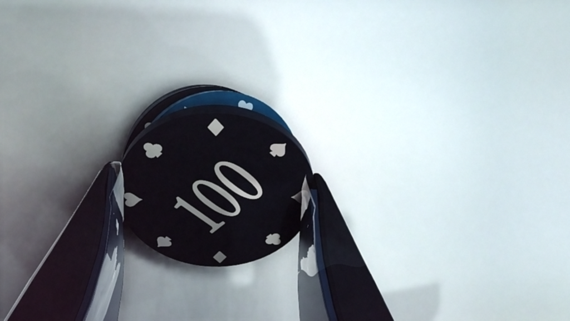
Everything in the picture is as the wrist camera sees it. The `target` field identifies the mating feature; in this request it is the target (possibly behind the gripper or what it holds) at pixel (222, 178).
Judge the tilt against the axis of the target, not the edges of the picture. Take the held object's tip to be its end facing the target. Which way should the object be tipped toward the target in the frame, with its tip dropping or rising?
dropping
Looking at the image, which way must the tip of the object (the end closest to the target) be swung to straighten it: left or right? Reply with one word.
left
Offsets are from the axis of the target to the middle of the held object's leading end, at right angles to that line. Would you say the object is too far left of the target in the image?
Yes
